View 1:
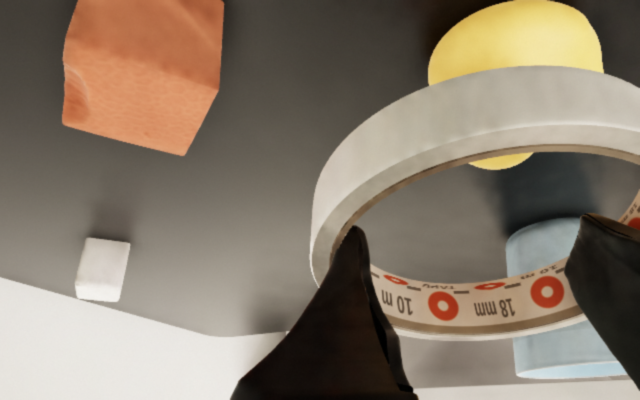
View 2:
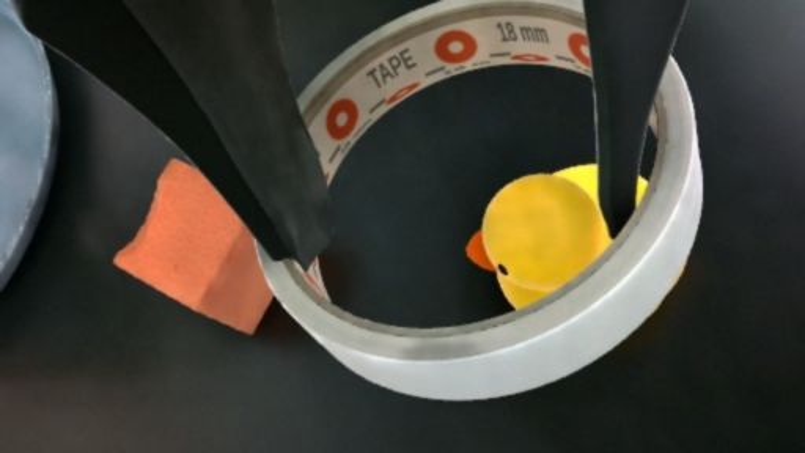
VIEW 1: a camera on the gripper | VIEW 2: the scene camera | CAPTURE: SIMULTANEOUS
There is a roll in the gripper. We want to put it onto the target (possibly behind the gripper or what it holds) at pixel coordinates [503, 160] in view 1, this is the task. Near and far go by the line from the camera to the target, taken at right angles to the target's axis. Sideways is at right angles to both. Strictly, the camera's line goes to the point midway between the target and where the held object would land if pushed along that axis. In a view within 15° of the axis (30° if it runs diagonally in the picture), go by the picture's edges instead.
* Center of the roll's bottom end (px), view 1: (478, 209)
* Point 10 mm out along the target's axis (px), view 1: (510, 191)
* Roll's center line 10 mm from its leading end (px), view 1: (487, 240)
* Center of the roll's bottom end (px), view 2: (478, 200)
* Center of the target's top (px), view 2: (532, 213)
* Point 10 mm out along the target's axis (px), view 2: (524, 197)
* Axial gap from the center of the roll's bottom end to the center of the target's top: 14.6 mm
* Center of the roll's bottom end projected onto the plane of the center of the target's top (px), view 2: (493, 223)
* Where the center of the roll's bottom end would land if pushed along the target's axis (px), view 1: (469, 163)
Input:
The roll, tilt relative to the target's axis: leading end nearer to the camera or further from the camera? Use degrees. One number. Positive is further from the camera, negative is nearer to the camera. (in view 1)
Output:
13
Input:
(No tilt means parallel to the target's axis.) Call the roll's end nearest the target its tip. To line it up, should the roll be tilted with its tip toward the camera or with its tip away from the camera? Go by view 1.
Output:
Tilt it 13° with its tip toward the camera.
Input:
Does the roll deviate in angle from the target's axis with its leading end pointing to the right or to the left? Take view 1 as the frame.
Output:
Left
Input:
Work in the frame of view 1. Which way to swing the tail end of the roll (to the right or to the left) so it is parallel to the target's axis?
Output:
Left
